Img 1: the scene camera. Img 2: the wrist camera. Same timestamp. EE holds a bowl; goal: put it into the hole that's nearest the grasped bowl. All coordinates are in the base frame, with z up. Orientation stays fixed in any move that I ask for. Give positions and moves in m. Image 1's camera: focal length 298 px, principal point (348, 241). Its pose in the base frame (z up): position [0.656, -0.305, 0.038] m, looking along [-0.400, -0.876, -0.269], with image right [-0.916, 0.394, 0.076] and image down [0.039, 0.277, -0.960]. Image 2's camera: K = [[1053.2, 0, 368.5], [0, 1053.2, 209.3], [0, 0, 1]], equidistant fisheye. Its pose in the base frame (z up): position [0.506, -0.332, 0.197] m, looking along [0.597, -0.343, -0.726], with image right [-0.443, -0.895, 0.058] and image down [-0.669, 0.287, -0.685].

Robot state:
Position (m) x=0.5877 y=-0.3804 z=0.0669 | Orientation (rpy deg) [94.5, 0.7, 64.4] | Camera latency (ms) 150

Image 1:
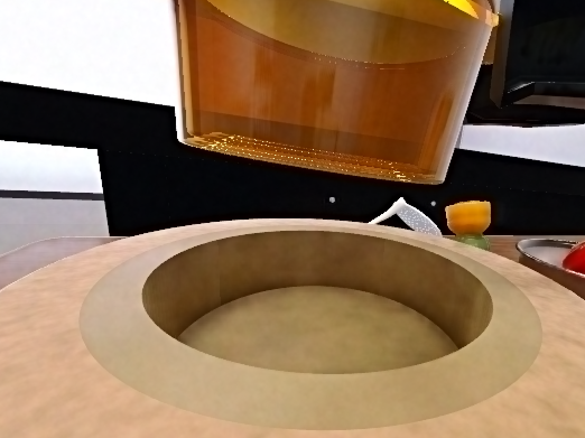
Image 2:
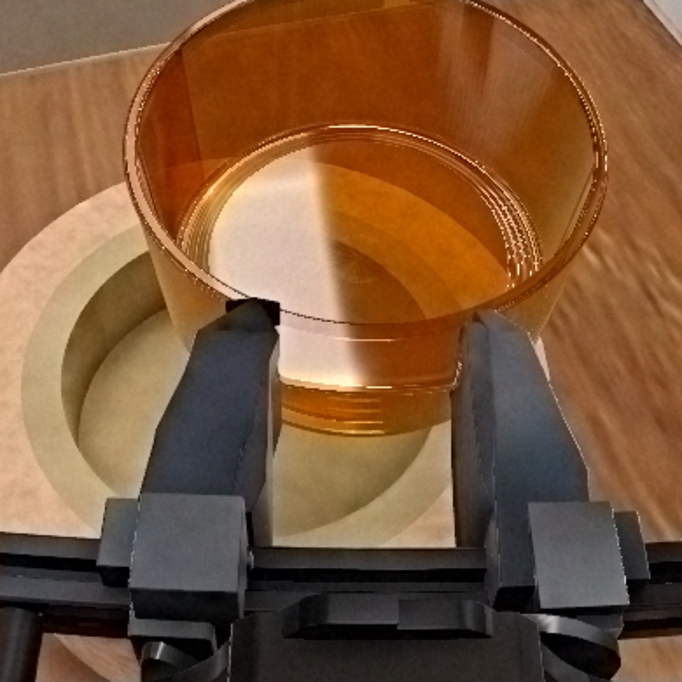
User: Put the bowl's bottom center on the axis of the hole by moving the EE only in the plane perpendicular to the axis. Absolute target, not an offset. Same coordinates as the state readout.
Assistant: x=0.5913 y=-0.3576 z=0.0669
